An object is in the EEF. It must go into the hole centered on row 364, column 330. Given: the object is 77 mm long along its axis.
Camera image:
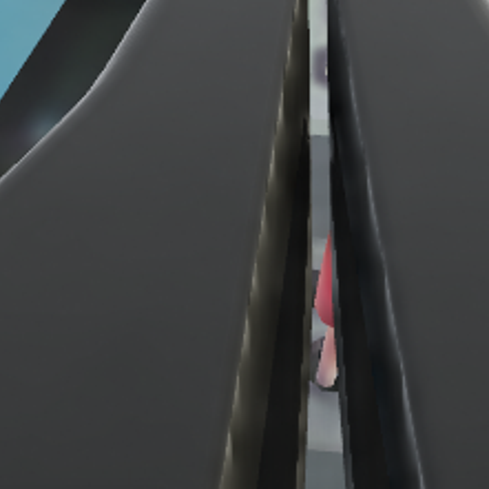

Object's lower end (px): (327, 379)
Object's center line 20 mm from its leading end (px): (319, 202)
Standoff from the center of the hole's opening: 0.15 cm
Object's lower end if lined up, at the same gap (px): (332, 351)
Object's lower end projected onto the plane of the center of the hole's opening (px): (325, 392)
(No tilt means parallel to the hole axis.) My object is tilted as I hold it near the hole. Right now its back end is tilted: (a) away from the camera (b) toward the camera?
b
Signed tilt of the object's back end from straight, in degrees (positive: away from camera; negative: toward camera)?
-6°
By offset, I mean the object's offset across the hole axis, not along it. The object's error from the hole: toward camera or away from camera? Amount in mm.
Toward camera, 2.4 mm.
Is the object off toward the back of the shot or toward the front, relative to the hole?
Toward the front
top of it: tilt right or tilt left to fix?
right
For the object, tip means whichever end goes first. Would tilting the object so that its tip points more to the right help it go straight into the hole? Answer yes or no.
no
